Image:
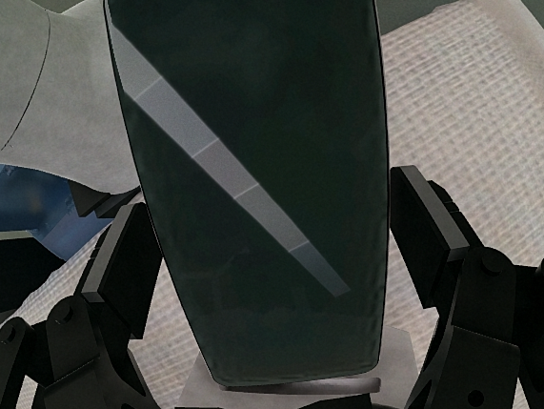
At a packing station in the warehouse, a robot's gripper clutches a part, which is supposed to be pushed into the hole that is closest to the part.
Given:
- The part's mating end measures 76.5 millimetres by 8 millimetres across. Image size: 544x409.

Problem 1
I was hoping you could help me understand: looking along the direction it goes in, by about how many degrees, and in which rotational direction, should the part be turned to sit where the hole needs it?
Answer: 9° clockwise

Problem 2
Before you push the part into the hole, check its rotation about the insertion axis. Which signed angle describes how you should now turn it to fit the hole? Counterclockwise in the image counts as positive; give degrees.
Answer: -9°

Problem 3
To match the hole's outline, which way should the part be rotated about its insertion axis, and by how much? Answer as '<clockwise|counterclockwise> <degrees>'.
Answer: clockwise 9

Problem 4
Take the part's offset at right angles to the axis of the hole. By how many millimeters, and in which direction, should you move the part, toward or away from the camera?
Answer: 2.9 mm toward the camera

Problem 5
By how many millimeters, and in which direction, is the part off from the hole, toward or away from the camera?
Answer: 2.9 mm away from the camera

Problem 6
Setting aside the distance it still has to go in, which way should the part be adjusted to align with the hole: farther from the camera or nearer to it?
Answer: Nearer
